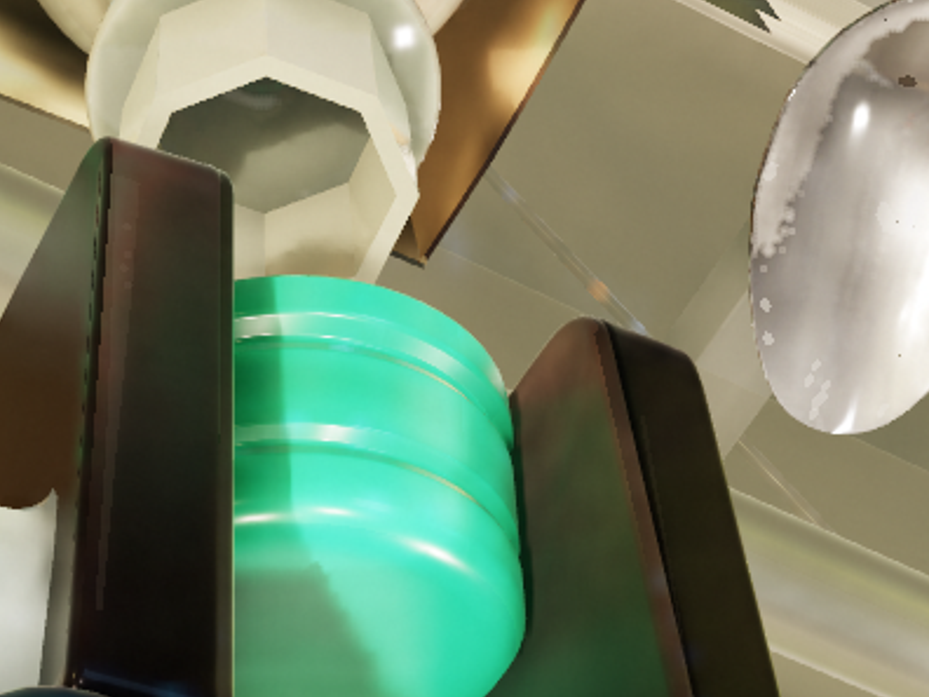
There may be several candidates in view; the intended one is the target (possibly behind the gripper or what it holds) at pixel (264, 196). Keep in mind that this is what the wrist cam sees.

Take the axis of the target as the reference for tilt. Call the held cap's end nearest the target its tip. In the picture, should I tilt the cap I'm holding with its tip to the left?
Yes
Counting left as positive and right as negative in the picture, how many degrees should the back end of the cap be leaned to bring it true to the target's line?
-3°
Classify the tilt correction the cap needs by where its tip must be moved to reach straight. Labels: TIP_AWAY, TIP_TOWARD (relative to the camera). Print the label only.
TIP_AWAY
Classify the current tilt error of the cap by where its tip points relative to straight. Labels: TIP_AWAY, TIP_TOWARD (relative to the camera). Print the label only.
TIP_TOWARD
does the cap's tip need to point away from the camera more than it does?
yes
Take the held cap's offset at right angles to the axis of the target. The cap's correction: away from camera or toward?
Toward the camera.
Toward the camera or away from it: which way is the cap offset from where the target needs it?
Away
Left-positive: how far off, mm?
-1.2 mm
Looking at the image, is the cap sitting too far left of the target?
No
